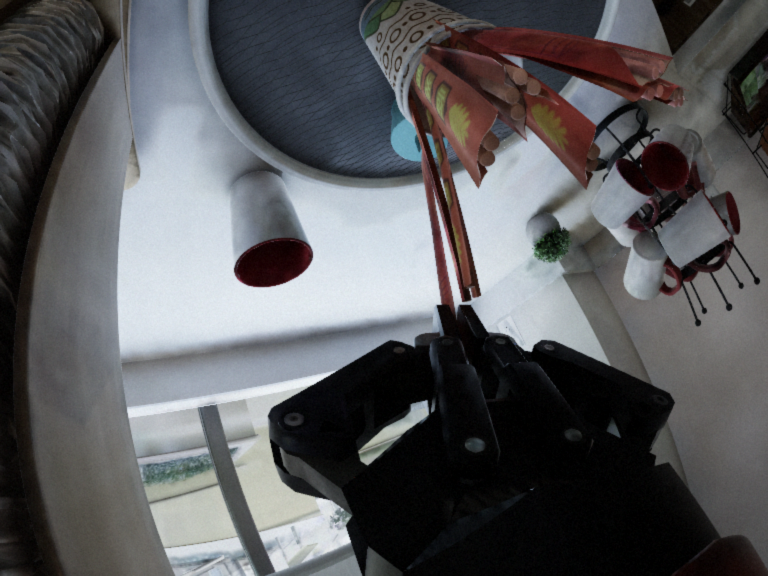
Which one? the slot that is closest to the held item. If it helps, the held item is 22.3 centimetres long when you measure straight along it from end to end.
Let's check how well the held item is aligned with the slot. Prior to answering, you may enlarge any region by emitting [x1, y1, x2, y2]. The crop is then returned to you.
[320, 50, 500, 230]
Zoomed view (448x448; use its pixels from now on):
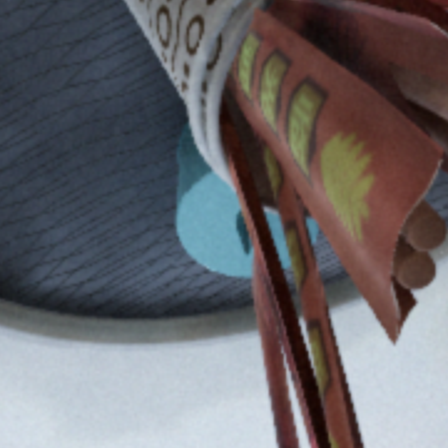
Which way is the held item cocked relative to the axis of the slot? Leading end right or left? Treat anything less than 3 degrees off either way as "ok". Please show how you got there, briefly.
Leading end at x=253, y=267
50 mm back along its center line: x=265, y=329
If it were straight, that would be at x=256, y=356
The difference has a component of 9.5 px right
At about 2.95 px/mm, that's 9.5 / 2.95 = 3.2 mm
Its tail end leans asin(3.2 / 50) = 4° that way, so its leading end points left
=> left
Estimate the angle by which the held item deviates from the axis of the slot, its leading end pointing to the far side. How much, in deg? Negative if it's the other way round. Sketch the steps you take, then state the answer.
Leading end at x=253, y=267
50 mm back along its center line: x=265, y=329
If it were straight, that would be at x=256, y=356
The difference has a component of 24.1 px to the near side
At about 2.11 px/mm, that's 24.1 / 2.11 = 11.4 mm
Its tail end leans asin(11.4 / 50) = 13° that way, so its leading end points to the far side
=> 13
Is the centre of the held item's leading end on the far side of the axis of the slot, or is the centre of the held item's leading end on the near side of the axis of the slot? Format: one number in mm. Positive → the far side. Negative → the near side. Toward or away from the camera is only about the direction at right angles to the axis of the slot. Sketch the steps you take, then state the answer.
Leading end at x=253, y=267, slot at x=247, y=224
Gap along the axis ≈ 7.2 mm
Pushed straight in, it lands at x=252, y=255
Its miss has a component of 31.8 px to the far side
Scale that way ≈ 2.05 px/mm
Offset = 31.8 / 2.05 = 15.5 mm
=> 15.5
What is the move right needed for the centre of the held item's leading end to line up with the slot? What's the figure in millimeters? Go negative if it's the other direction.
-1.4
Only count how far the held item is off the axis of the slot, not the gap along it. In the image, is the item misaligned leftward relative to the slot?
No
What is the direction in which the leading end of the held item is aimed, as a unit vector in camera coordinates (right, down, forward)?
[0.01, -0.73, 0.68]
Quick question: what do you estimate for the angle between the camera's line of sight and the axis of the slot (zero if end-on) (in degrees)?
36 degrees
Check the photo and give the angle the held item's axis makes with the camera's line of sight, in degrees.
26 degrees
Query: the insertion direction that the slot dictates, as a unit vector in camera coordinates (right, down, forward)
[0.05, -0.87, 0.49]
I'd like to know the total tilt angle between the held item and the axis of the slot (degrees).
14 degrees
